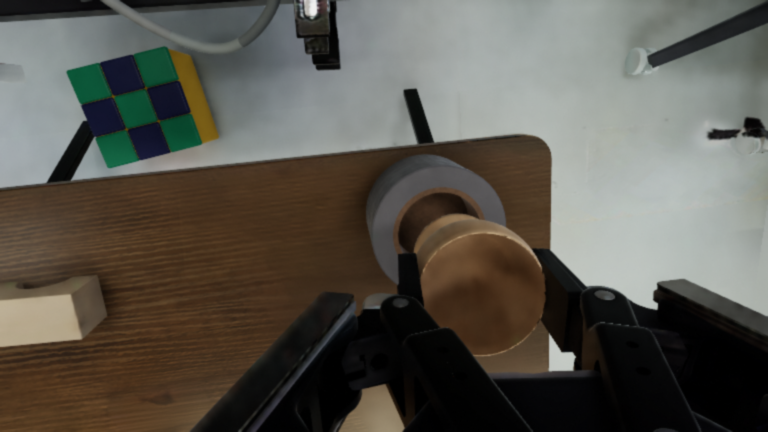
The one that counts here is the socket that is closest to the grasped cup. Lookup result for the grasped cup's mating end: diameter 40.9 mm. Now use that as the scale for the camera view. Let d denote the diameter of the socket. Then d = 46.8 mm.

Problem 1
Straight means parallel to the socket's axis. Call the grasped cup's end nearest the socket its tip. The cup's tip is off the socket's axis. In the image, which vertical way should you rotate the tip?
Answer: Up
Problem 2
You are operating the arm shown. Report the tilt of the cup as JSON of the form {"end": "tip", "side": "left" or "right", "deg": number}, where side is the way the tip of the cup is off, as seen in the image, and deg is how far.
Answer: {"end": "tip", "side": "right", "deg": 6.5}
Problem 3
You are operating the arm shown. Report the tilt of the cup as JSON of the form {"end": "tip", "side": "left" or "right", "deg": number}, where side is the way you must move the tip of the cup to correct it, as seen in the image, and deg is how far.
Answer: {"end": "tip", "side": "left", "deg": 6.5}
